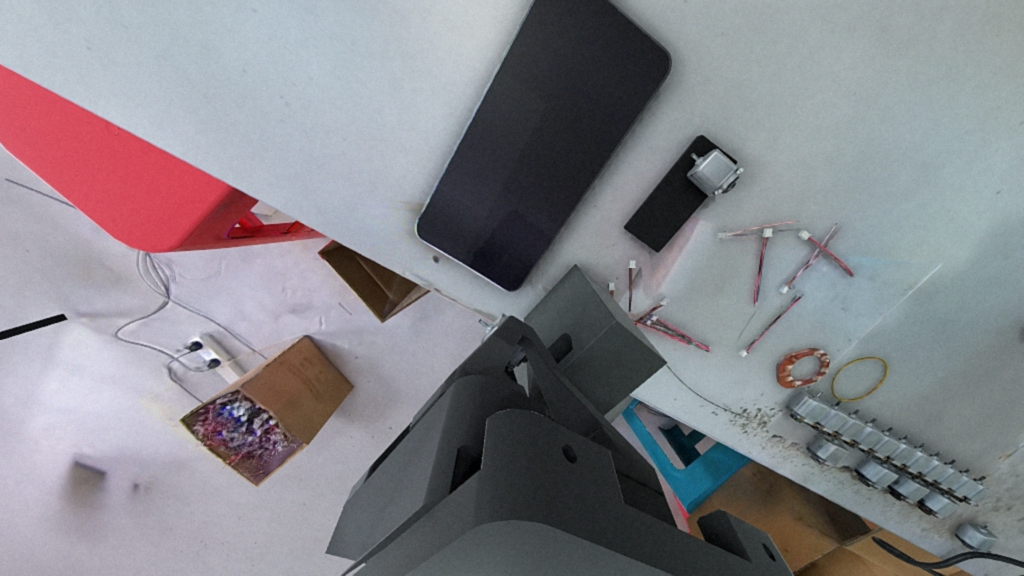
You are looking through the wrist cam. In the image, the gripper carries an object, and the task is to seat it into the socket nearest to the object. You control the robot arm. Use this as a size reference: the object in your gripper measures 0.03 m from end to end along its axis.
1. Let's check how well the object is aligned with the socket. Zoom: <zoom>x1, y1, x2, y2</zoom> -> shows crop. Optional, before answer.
<zoom>440, 280, 600, 440</zoom>
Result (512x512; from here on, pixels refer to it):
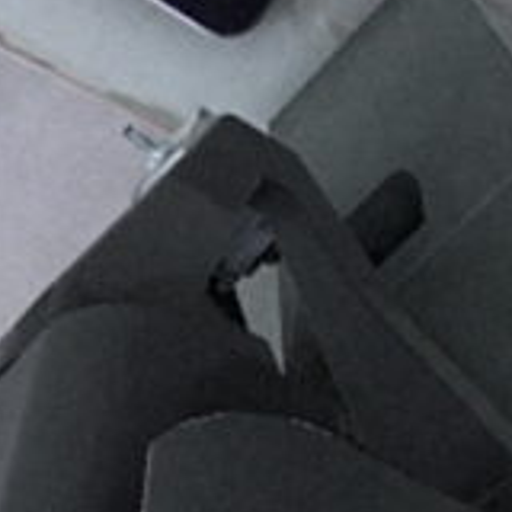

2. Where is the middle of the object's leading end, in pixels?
(284, 244)

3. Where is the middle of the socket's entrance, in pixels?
(370, 232)

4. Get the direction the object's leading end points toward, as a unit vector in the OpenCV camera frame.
[0.79, 0.60, 0.12]

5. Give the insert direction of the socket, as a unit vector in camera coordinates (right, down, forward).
[0.77, 0.60, 0.21]

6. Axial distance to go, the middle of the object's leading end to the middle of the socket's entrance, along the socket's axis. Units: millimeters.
10 mm

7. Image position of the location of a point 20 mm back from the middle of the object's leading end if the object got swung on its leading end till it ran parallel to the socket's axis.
(183, 169)

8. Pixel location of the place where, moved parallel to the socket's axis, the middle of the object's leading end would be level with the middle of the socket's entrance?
(334, 281)

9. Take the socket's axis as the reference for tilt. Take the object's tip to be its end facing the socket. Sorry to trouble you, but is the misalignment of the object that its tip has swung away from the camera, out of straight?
No
